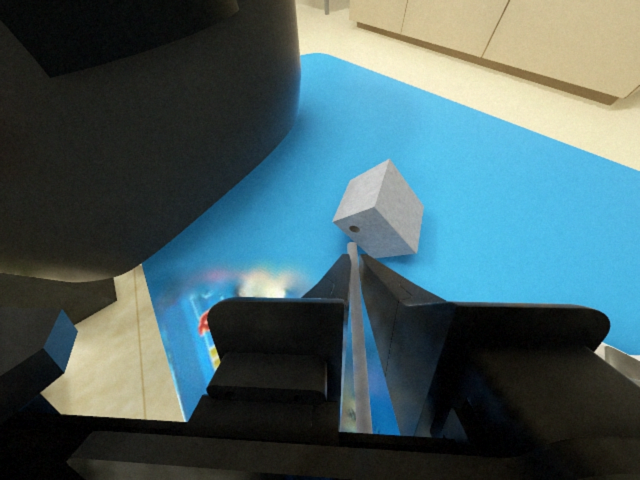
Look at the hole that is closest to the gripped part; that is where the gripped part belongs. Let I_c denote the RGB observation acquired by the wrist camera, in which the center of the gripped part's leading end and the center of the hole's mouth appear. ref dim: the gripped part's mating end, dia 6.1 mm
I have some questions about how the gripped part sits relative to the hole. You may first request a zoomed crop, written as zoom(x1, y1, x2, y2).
zoom(300, 210, 400, 310)
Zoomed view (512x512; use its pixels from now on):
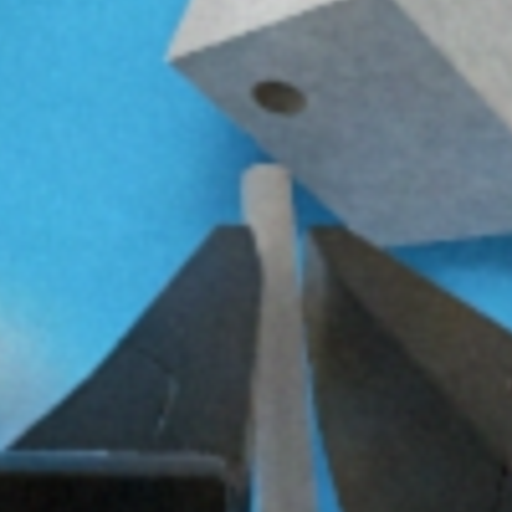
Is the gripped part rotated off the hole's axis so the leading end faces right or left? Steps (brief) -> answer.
Leading end at (265, 174)
30 mm back along its center line: (282, 407)
If it were straight, that would be at (188, 396)
The difference has a component of 91.2 px right
At about 9.37 px/mm, that's 91.2 / 9.37 = 9.7 mm
Its tail end leans asin(9.7 / 30) = 19° that way, so its leading end points left
So: left
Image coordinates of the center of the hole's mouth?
(279, 98)
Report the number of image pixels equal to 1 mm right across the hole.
8.0
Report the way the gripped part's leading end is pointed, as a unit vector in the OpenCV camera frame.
[0.03, -0.82, 0.57]
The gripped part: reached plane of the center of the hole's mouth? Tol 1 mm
no
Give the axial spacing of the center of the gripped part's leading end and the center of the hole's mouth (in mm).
8.9 mm
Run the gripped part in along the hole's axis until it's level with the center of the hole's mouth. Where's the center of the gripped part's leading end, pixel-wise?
(285, 118)
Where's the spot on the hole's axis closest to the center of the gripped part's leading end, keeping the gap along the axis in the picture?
(258, 155)
